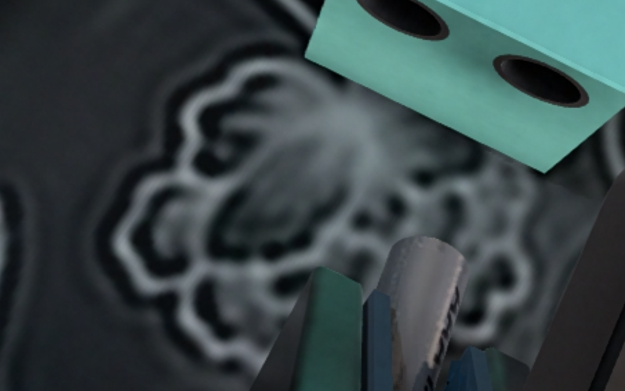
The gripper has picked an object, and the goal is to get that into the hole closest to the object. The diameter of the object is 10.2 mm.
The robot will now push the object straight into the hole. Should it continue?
Not yet. Tilt the object's tail end 5° left and 26° farther from the camera, pivoting on its leading end. Shift the object 3.7 mm right and 2.5 mm farther from the camera. Then slide it straight in.
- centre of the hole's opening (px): (540, 81)
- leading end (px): (430, 260)
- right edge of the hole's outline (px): (580, 99)
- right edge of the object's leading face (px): (469, 275)
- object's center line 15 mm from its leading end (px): (398, 355)
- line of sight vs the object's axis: 51°
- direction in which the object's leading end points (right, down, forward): [0.22, -0.69, 0.69]
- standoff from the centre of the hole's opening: 28.4 mm
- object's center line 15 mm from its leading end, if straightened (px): (381, 371)
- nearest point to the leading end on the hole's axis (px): (455, 276)
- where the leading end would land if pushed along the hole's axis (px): (517, 64)
